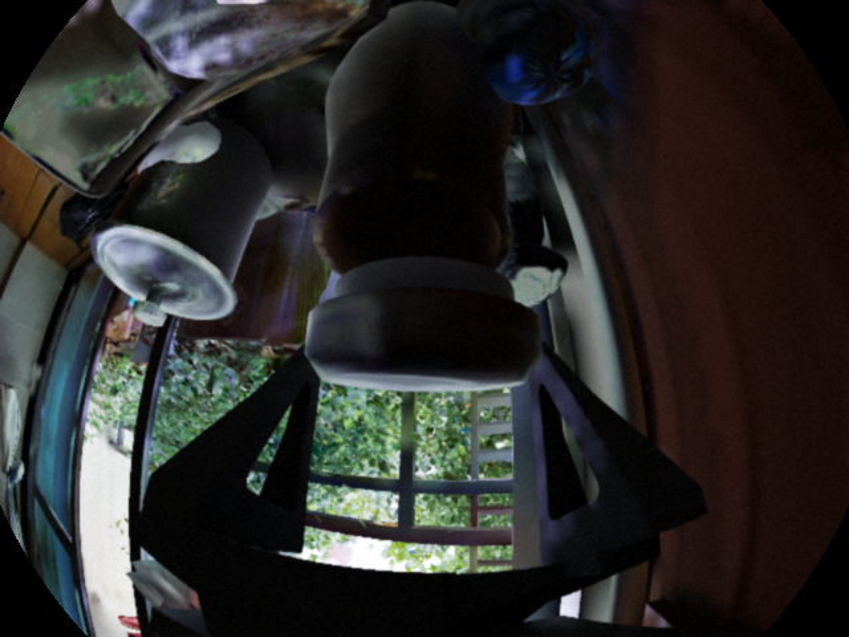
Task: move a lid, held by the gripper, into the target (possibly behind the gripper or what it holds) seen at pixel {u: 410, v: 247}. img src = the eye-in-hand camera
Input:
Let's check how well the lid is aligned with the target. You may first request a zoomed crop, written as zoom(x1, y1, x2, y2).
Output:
zoom(190, 70, 580, 460)
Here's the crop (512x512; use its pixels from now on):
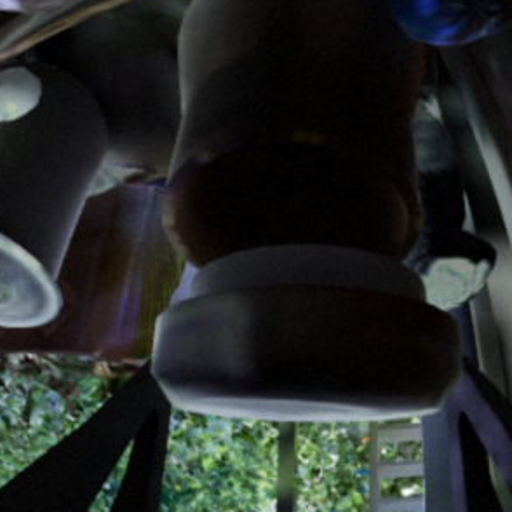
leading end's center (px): [307, 299]
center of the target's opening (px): [290, 232]
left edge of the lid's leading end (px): [193, 296]
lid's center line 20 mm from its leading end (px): [306, 368]
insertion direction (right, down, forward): [0.02, -0.90, 0.43]
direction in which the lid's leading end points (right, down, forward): [0.02, -0.96, 0.29]
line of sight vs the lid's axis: 69.4°
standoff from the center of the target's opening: 22.2 mm
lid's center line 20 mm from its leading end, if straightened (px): [306, 365]
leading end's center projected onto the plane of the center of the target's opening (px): [309, 236]

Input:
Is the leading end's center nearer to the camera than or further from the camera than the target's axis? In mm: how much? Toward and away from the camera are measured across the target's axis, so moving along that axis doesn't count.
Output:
1.8 mm further

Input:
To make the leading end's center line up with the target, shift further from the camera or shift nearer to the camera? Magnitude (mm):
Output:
1.8 mm nearer

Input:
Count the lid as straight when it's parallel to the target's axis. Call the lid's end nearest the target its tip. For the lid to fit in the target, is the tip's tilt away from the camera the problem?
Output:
No

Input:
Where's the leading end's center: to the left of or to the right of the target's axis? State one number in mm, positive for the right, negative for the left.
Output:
5.9
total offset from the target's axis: 6.2 mm
